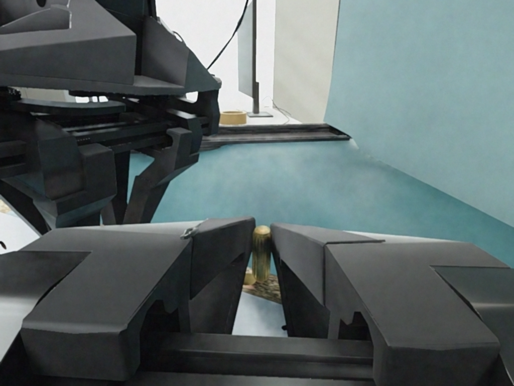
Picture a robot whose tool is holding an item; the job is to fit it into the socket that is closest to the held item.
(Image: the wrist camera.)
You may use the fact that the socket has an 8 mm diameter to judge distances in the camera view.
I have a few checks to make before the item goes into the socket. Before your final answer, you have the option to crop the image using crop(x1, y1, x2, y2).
crop(190, 210, 290, 310)
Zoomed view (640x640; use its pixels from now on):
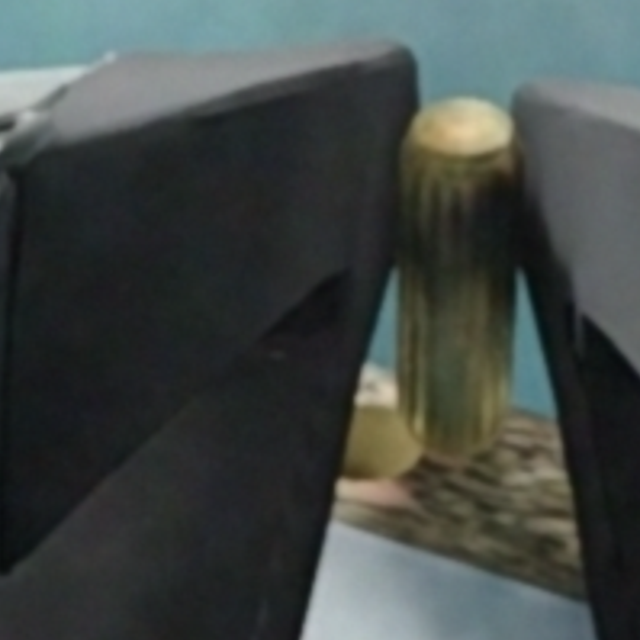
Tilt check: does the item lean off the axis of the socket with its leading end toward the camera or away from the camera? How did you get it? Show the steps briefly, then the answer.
If it were straight, the item would be seen about 51° from end-on
It's seen about 46° from end-on
Its tail end leans 51 - 46 = 5° toward the camera, so its leading end points away from the camera
Answer: Away
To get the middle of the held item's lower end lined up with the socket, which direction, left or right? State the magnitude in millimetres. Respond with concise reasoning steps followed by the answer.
Leading end at (452, 428), socket at (363, 442)
Gap along the axis ≈ 1.5 mm
Pushed straight in, it lands at (451, 446)
Its miss has a component of 88.9 px right
Scale that way ≈ 14.77 px/mm
Offset = 88.9 / 14.77 = 6.0 mm
Answer: Left, 6.0 mm
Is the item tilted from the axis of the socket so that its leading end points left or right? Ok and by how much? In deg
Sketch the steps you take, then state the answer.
Leading end at (452, 428)
20 mm back along its center line: (460, 187)
If it were straight, that would be at (456, 170)
The difference has a component of 3.3 px right
At about 15.93 px/mm, that's 3.3 / 15.93 = 0.2 mm
Its tail end leans asin(0.2 / 20) = 1° that way, so its leading end points left
Answer: Left, 1 degree
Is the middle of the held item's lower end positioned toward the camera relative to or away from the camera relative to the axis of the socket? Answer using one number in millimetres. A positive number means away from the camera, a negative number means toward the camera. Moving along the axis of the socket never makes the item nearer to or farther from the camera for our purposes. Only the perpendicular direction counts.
-0.3
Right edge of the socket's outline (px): (422, 443)
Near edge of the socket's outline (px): (361, 483)
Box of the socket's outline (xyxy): [303, 404, 422, 483]
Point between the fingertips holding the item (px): (463, 117)
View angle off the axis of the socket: 51 degrees
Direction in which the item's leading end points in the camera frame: [-0.02, 0.89, 0.46]
